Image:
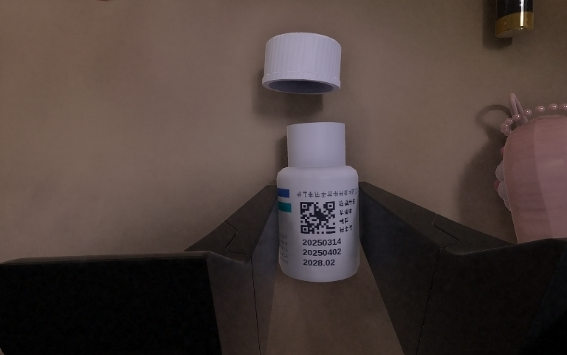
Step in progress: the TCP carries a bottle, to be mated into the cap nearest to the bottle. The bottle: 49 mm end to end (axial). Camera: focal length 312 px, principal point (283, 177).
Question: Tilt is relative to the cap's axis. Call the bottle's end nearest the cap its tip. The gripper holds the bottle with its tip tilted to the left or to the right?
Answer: The tip is tilted to the left.
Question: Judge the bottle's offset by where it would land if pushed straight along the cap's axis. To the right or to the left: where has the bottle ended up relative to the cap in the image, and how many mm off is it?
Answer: To the right, 5.5 mm
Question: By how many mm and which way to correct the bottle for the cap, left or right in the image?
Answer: 5.5 mm left
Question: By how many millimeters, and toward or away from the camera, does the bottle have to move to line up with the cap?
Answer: 2.8 mm toward the camera.
